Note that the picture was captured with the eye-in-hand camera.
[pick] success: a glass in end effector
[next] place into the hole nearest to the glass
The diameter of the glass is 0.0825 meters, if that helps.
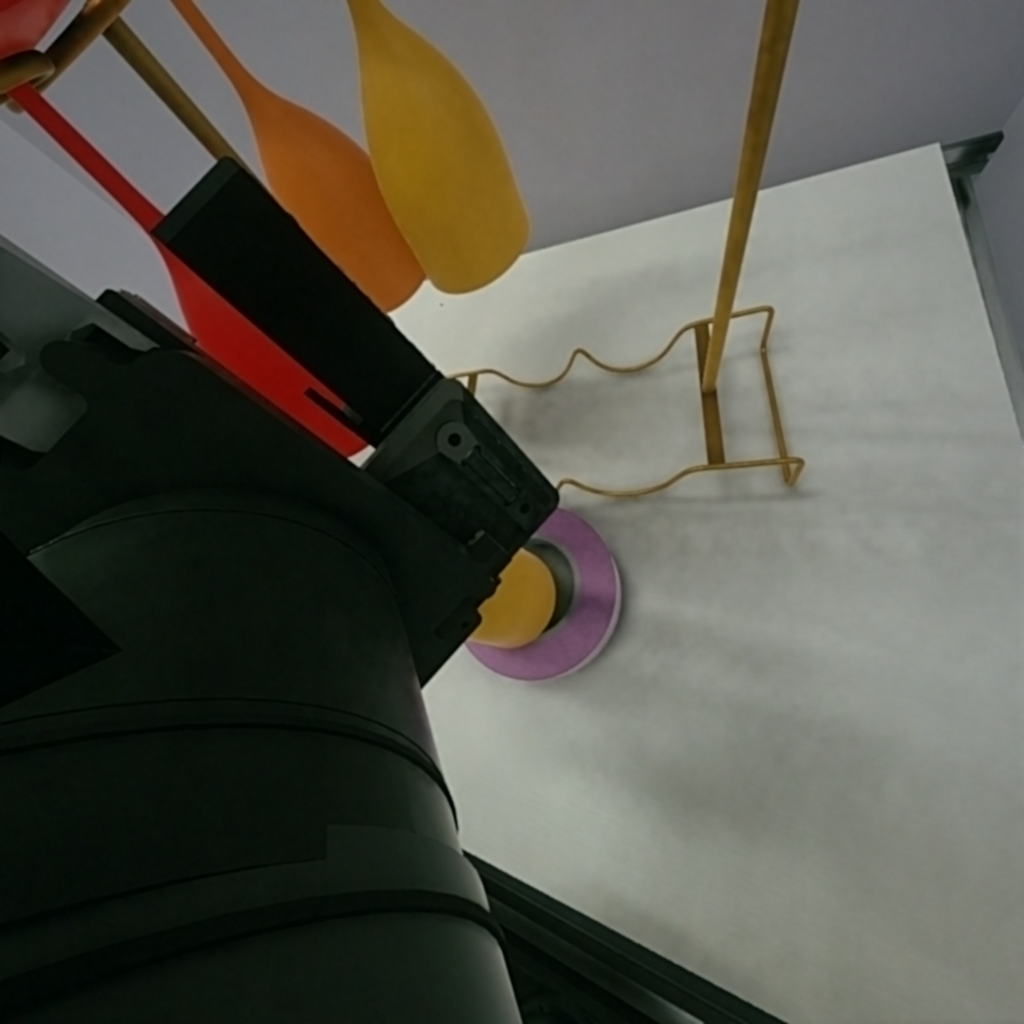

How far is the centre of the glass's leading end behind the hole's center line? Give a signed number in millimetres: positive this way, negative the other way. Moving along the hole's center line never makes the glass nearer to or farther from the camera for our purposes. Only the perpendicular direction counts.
+9.6

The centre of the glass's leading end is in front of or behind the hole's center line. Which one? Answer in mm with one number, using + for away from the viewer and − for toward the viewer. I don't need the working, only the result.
+9.6
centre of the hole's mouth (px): (526, 584)
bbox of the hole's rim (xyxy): [482, 538, 574, 635]
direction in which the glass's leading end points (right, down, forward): [0.38, 0.36, 0.85]
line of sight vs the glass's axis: 25°
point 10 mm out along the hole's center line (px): (522, 582)
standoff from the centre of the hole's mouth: 1.9 mm
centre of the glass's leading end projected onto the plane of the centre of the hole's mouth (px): (509, 596)
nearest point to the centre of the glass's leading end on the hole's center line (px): (525, 584)
